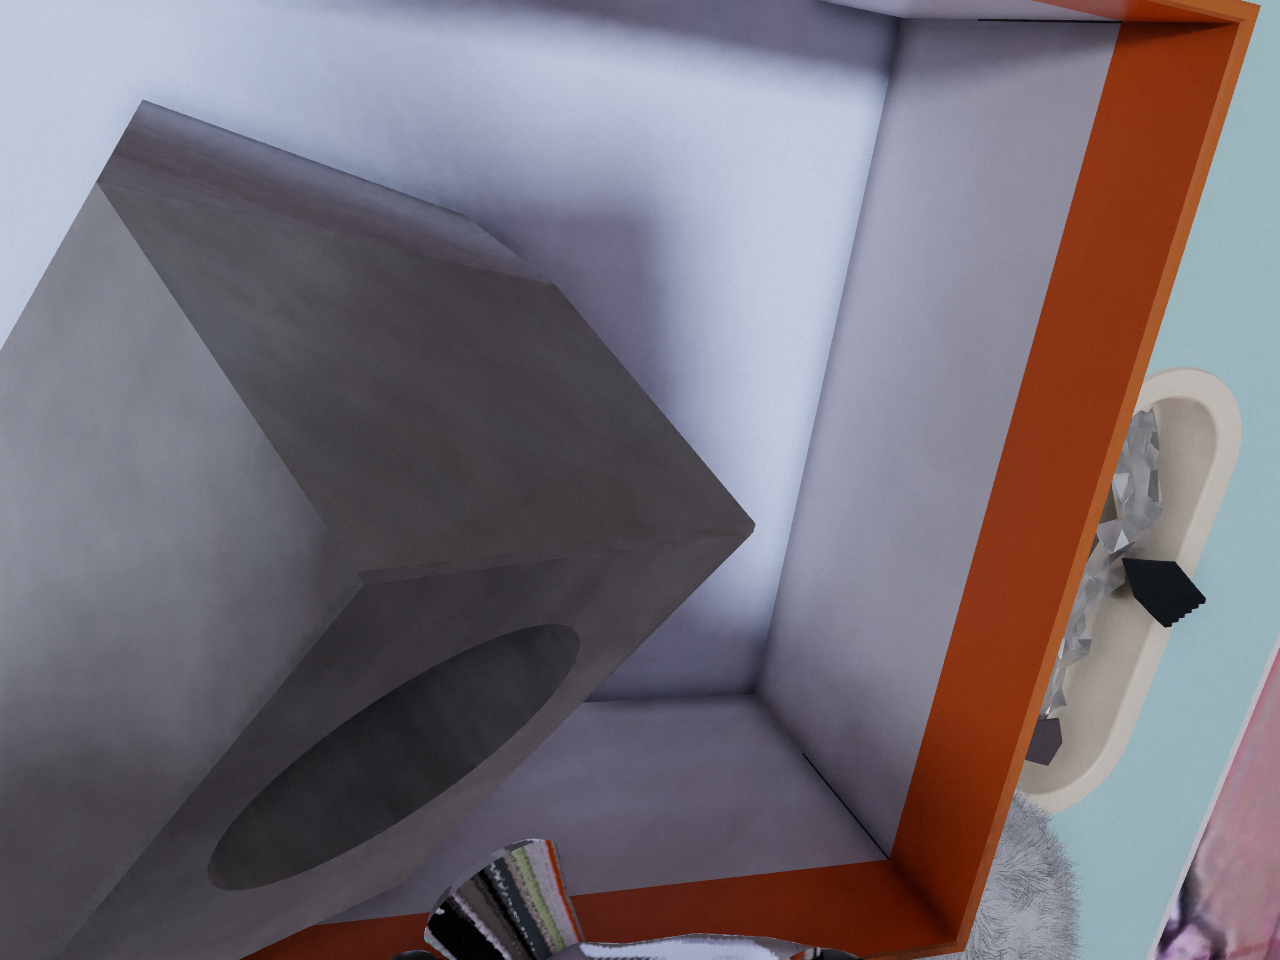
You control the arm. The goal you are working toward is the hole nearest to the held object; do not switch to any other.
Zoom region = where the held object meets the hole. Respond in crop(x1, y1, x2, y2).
crop(0, 180, 780, 960)
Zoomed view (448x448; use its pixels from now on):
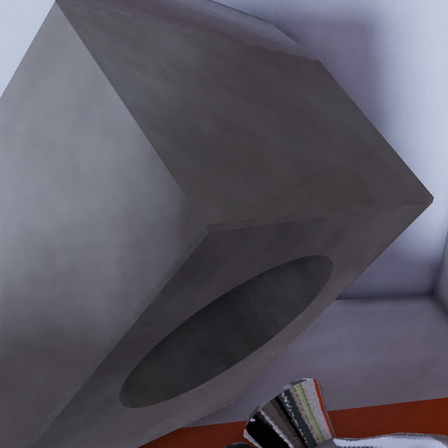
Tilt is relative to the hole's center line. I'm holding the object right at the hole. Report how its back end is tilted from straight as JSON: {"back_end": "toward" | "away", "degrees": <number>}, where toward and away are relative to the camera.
{"back_end": "toward", "degrees": 10}
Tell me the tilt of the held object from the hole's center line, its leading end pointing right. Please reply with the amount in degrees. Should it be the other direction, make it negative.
0
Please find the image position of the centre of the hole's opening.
(234, 332)
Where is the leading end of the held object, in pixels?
(279, 403)
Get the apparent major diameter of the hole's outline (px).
255 px
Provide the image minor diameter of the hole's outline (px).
65 px
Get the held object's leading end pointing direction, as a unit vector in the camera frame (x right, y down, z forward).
[-0.59, -0.65, 0.48]
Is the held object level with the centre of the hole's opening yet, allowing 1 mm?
no
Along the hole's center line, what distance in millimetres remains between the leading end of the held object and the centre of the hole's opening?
12.2 mm
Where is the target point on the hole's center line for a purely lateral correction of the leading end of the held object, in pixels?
(279, 401)
